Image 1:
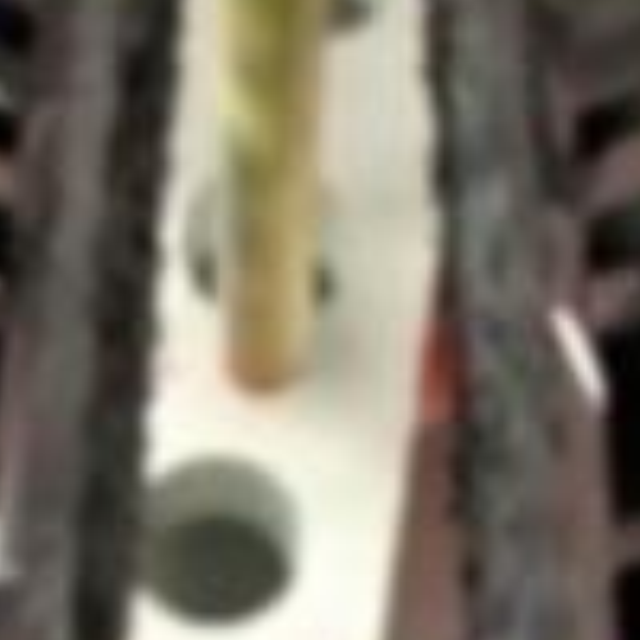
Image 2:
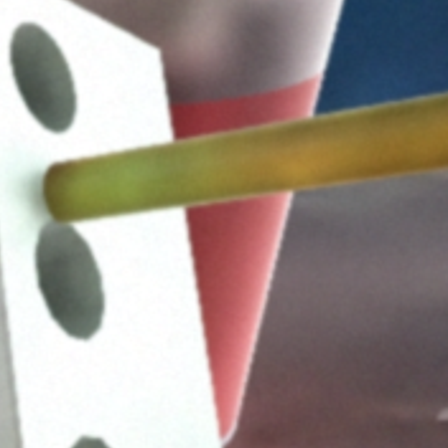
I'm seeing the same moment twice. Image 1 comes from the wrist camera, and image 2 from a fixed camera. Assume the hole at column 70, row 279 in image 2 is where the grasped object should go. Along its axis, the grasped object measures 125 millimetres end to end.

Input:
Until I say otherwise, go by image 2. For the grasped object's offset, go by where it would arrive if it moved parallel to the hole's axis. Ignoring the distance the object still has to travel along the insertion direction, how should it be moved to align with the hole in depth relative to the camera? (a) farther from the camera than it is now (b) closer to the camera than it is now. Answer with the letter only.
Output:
b

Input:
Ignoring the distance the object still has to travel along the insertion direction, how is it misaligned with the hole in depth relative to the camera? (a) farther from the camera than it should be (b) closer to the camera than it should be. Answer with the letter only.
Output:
a

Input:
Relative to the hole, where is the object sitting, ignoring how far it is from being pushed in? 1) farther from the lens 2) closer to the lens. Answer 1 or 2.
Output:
1

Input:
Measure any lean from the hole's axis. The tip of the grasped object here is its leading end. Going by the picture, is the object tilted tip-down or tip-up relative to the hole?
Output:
tip-up

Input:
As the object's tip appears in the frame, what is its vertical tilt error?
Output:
Tip tilted up

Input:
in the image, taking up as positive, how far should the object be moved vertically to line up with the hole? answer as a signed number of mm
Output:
-8.1 mm

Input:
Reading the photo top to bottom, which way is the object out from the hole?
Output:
Toward the top

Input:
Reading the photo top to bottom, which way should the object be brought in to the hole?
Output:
Toward the bottom
